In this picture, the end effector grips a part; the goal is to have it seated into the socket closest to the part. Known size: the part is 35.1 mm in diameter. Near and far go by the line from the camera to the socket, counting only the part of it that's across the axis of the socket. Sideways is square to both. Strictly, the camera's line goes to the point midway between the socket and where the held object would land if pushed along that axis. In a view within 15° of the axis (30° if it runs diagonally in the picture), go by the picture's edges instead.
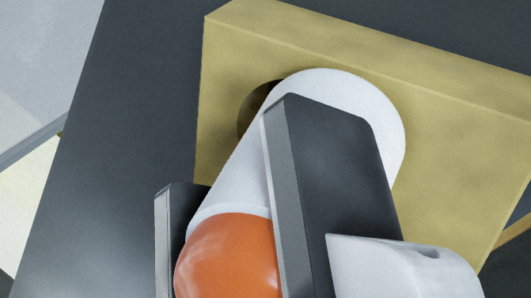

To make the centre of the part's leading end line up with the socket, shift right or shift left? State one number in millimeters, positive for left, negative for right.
4.9
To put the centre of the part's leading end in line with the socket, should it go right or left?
left
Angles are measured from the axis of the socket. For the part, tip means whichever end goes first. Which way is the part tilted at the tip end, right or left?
Left
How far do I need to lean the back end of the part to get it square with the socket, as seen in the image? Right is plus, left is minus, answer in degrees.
-5°
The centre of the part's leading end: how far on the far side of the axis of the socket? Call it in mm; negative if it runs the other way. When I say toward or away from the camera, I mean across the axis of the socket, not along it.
-11.5
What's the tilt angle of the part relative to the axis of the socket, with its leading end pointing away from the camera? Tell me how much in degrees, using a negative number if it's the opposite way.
-2
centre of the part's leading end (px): (333, 129)
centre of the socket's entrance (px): (299, 143)
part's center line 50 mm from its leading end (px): (252, 291)
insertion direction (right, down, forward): [0.40, -0.47, 0.79]
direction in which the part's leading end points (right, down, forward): [0.35, -0.54, 0.76]
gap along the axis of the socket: 2.4 mm
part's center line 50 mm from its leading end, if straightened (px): (237, 272)
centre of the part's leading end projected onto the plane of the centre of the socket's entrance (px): (336, 124)
